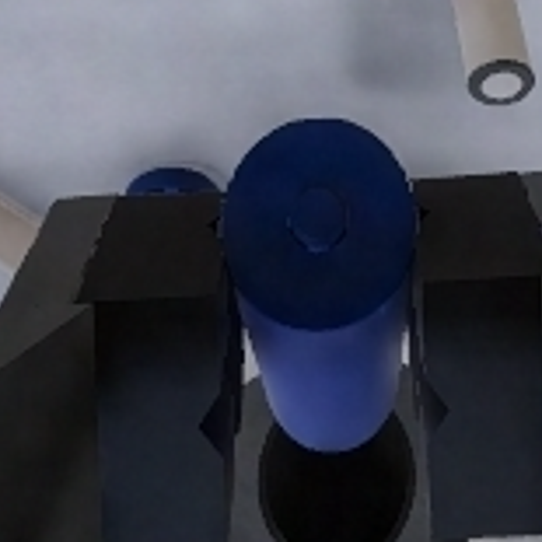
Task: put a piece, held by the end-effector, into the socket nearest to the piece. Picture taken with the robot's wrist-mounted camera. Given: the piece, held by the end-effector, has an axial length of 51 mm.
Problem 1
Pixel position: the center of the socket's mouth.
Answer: (336,471)
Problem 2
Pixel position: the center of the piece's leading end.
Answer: (332,368)
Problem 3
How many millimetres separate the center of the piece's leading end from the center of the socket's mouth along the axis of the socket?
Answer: 15 mm
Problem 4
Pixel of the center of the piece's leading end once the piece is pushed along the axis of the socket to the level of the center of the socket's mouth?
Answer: (337,431)
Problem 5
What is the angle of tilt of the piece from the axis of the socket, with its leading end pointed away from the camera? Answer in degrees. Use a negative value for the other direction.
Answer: 14
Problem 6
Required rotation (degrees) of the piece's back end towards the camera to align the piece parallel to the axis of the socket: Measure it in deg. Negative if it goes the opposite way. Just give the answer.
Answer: -14
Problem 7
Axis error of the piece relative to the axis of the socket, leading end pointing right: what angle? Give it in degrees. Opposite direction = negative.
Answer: 0
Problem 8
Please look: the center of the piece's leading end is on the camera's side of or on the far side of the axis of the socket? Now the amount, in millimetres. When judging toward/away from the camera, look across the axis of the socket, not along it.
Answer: far side, 4 mm
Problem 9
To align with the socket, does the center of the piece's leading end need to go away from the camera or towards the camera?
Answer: towards
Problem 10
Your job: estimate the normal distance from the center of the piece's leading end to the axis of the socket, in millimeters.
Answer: 4 mm
